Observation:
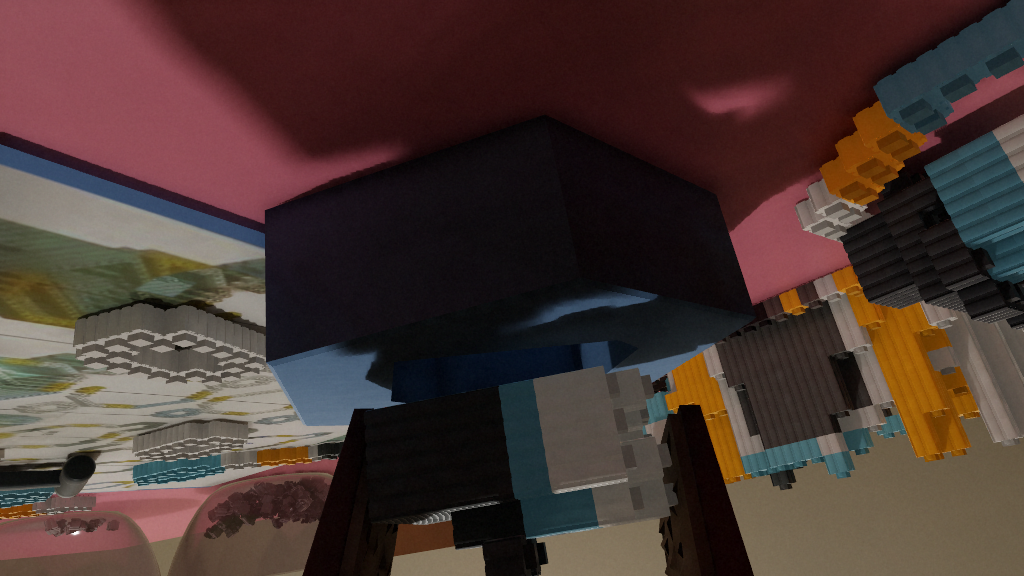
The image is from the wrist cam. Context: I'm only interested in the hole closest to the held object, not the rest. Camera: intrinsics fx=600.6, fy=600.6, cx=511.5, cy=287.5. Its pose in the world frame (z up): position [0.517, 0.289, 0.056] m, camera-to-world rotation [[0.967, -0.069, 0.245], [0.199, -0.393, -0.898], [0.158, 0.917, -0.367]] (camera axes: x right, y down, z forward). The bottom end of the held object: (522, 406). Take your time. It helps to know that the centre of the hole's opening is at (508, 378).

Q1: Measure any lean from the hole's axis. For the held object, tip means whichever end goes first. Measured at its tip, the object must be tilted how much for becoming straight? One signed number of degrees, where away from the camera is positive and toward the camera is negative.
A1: -2°

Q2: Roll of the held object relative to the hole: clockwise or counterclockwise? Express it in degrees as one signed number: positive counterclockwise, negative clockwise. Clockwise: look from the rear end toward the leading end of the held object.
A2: 21

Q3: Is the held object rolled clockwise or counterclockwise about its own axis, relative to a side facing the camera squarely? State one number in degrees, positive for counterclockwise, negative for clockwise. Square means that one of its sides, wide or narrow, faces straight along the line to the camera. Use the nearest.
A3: 7

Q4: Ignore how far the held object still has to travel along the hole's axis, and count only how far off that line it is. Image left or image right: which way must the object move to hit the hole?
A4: Image left

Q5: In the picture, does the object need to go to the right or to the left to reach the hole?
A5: It needs to go to the left.

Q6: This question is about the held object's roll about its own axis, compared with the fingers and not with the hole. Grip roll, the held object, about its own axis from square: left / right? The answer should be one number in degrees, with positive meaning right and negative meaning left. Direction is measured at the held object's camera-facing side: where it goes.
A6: -7

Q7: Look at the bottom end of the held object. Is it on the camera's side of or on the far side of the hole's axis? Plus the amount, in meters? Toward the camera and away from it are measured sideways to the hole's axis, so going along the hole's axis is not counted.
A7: 0.0090 m to the camera's side

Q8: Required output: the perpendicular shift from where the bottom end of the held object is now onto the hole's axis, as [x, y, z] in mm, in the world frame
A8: [0.4, -9.2, 0.0]

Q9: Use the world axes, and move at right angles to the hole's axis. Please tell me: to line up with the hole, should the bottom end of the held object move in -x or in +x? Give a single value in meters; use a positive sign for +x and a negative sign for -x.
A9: 0.0004

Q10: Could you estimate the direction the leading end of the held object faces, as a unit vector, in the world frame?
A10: [0.02, -0.03, -1.00]

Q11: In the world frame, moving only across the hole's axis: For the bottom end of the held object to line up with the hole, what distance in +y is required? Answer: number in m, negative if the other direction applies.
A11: -0.0092

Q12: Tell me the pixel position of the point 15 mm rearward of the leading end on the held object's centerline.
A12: (535, 488)

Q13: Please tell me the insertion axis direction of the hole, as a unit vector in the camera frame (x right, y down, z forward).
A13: [-0.16, -0.92, 0.37]

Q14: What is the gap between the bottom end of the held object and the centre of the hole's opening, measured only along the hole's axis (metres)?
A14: 0.0078

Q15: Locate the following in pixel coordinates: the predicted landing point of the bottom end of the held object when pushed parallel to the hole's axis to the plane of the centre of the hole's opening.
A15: (515, 366)
